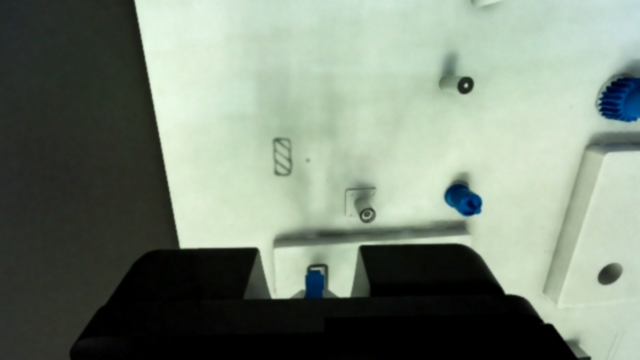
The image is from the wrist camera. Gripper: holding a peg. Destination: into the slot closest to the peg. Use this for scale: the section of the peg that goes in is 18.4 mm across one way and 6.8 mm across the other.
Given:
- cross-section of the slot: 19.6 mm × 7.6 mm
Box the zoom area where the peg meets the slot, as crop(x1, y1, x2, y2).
crop(270, 240, 370, 340)
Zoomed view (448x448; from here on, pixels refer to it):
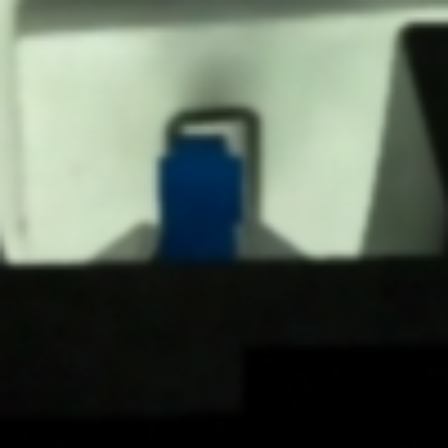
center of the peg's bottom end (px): [199, 204]
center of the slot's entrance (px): [213, 188]
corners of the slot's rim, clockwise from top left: [183, 127], [242, 122], [242, 247], [185, 252]
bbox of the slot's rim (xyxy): [183, 122, 242, 252]
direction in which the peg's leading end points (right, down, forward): [-0.03, -0.12, 0.99]
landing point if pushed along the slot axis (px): [194, 172]
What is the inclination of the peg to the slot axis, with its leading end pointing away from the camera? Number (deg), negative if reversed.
+13.9
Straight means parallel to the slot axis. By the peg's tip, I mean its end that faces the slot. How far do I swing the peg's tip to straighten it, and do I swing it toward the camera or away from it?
13.9°, toward the camera
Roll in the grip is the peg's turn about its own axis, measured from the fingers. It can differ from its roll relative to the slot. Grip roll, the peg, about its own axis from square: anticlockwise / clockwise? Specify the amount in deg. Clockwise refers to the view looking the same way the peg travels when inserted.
0.2° clockwise
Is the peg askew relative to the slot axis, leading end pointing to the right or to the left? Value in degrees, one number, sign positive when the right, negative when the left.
+2.8
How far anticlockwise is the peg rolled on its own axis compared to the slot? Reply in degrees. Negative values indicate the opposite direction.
-0.7
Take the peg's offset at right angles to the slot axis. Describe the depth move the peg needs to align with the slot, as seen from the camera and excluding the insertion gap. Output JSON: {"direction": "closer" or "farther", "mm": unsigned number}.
{"direction": "farther", "mm": 3.1}
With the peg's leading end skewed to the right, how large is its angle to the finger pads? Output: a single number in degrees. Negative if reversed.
-1.0
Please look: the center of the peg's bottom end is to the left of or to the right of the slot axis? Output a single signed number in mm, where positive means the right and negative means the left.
-2.1
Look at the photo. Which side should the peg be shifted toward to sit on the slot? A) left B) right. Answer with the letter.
B
